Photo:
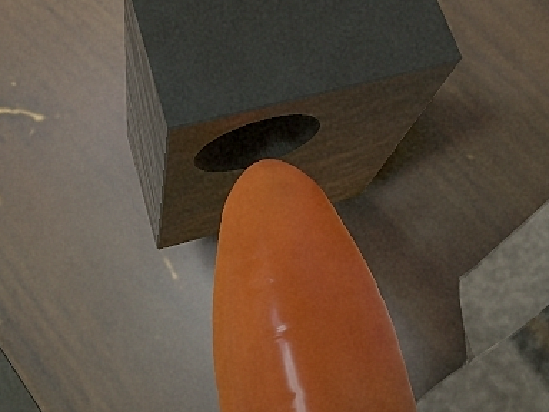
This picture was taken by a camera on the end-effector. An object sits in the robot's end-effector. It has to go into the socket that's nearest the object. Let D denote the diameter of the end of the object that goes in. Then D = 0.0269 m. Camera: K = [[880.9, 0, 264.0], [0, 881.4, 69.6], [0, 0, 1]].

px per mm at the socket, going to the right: 4.3
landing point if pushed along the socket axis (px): (256, 138)
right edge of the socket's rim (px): (321, 123)
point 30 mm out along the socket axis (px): (297, 269)
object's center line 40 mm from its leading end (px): (303, 343)

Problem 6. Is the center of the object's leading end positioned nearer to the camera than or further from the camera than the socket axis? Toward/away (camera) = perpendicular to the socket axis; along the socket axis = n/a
nearer

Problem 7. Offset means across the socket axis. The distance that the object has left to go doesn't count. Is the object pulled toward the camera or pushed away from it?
pulled
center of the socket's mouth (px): (257, 144)

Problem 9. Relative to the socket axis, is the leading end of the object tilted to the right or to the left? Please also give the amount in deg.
right, 5 deg

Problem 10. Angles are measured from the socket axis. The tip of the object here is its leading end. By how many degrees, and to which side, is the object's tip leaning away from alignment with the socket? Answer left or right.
5 degrees, right
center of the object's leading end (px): (263, 161)
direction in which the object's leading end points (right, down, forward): [-0.20, -0.90, 0.39]
